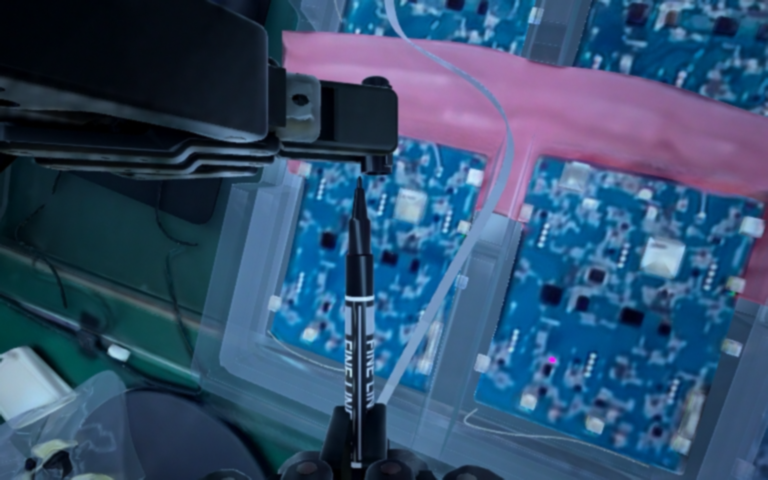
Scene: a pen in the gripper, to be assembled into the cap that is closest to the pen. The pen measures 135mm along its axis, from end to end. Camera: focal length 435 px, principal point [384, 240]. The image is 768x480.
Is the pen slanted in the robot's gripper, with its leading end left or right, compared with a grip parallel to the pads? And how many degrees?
right, 1 degree
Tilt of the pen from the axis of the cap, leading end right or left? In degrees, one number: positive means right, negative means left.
0
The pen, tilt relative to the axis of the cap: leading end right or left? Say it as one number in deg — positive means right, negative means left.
0
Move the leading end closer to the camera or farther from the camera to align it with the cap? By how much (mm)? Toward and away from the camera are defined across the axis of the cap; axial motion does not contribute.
Hard to tell from this view: somewhere between 2.0 mm closer and 8.0 mm farther. I'd look again from closer, or from another side.
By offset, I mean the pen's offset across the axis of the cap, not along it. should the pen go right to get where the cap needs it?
yes
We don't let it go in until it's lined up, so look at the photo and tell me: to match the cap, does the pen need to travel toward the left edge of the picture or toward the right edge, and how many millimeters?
Toward the right edge, 5.6 mm
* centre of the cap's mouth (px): [376, 173]
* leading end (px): [359, 176]
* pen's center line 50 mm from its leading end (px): [359, 324]
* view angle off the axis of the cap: 82 degrees
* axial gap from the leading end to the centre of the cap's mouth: 1.7 mm
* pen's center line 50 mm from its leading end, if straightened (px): [358, 325]
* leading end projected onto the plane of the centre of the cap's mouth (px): [359, 170]
